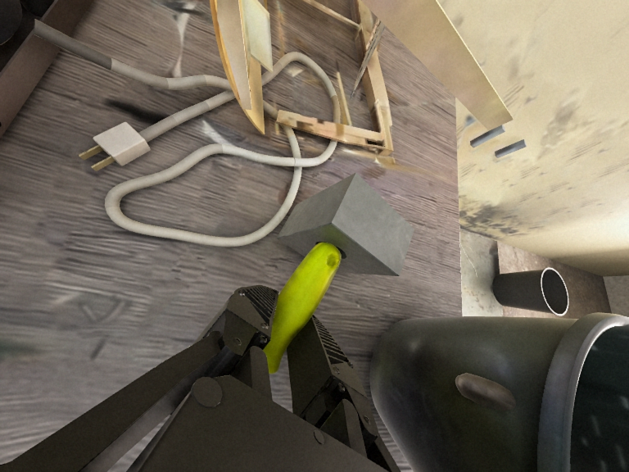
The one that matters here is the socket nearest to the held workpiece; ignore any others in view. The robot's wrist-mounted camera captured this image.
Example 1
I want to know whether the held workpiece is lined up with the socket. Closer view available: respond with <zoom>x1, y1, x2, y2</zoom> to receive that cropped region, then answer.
<zoom>230, 190, 410, 370</zoom>
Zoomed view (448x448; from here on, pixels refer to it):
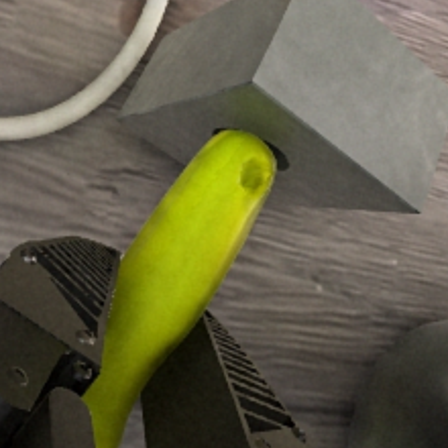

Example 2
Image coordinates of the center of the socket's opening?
[250, 149]

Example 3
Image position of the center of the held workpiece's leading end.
[254, 140]

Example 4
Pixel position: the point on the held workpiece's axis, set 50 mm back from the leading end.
[159, 289]

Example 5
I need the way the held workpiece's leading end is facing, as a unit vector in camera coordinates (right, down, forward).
[0.54, -0.79, 0.31]

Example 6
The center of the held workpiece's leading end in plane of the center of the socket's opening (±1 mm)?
Yes

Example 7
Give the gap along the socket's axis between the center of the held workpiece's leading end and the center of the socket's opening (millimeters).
0.7 mm

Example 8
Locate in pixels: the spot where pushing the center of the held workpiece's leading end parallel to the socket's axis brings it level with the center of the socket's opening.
[255, 138]

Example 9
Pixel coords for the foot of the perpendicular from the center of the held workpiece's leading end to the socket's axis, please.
[249, 151]

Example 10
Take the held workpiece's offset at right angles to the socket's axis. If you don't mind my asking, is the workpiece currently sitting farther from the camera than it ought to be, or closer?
closer

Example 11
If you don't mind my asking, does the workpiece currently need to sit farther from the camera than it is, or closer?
farther

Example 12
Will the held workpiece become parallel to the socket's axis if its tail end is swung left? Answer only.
No

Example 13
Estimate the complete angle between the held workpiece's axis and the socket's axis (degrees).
7.4°
